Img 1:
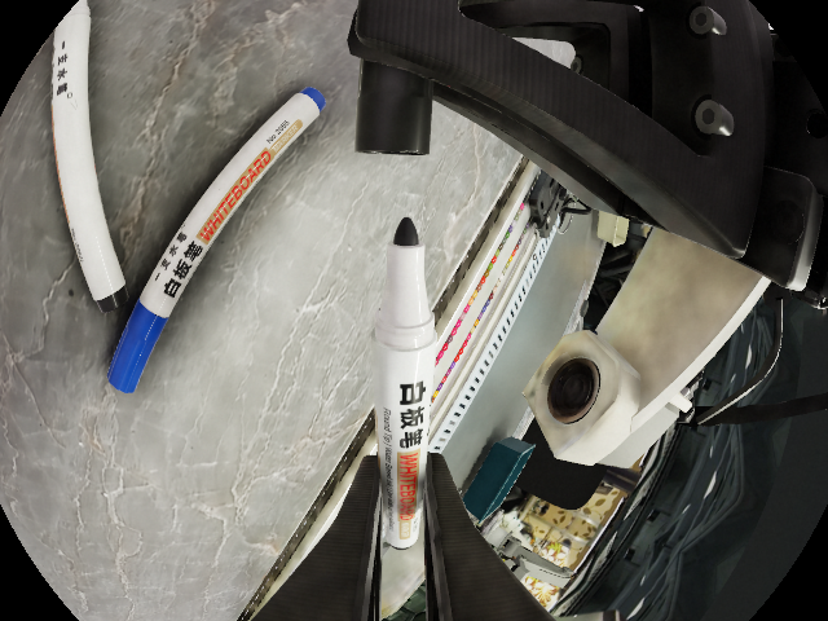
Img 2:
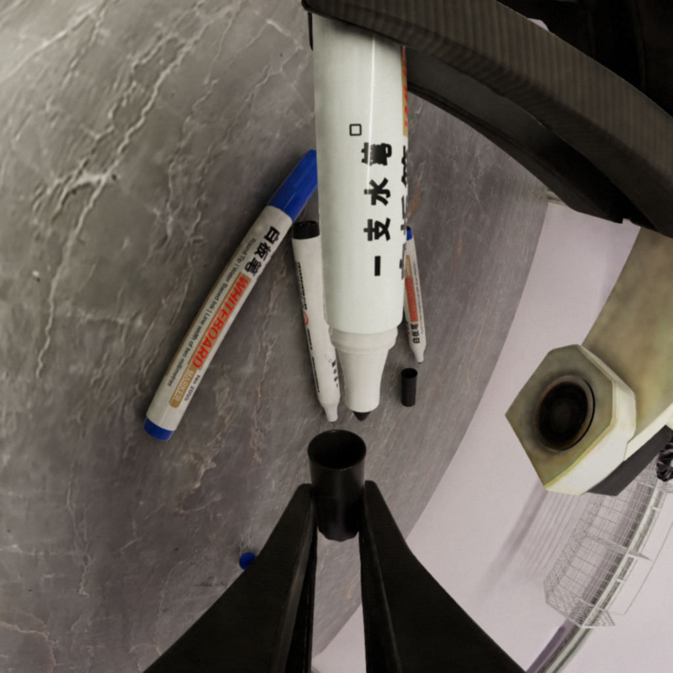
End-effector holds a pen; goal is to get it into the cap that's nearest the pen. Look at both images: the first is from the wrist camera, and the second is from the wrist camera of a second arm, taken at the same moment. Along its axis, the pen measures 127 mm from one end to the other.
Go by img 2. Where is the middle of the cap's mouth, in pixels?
(336, 448)
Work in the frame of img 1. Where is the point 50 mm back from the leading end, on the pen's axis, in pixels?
(402, 422)
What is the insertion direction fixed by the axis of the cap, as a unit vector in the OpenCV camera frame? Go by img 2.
[0.03, 0.90, 0.44]
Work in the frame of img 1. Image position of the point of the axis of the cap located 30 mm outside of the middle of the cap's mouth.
(386, 298)
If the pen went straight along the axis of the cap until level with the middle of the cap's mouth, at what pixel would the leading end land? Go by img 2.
(360, 457)
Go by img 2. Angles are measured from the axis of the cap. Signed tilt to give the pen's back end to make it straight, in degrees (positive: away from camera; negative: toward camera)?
+2°
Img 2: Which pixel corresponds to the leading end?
(361, 419)
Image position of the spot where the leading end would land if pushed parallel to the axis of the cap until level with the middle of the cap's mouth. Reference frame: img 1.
(410, 152)
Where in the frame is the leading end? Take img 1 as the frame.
(406, 216)
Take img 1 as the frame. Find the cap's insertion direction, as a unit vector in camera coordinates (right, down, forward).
[0.06, -0.90, -0.44]
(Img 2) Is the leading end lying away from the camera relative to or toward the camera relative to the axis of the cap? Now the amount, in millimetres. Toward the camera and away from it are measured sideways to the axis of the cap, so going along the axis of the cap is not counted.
Toward, 3.1 mm
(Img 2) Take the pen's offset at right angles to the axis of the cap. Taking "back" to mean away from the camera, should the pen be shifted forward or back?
back
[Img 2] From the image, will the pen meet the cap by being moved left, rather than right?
Yes
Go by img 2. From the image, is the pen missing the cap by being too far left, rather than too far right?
No
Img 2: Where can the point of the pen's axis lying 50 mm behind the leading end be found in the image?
(362, 160)
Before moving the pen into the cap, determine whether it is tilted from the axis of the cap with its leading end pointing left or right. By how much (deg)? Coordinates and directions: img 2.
0 deg
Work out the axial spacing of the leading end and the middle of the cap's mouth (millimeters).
11.5 mm
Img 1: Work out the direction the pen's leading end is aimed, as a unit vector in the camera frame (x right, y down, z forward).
[0.03, -0.90, -0.44]
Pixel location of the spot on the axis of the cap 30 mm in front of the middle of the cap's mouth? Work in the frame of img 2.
(332, 334)
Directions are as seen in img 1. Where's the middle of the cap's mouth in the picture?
(391, 153)
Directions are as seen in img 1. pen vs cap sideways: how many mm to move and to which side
3.3 mm, left
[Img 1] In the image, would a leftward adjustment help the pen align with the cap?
Yes
